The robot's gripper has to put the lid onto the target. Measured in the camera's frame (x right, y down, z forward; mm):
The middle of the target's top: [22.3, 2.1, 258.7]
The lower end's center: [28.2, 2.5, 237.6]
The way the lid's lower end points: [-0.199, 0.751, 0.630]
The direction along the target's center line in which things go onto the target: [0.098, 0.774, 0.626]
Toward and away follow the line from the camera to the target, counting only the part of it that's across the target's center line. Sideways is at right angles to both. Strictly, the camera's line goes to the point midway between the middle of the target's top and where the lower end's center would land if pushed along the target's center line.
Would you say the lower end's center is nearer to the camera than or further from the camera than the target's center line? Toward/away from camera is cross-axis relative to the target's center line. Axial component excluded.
Nearer
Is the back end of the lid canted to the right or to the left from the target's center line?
Right
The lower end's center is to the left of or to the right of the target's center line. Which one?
Right
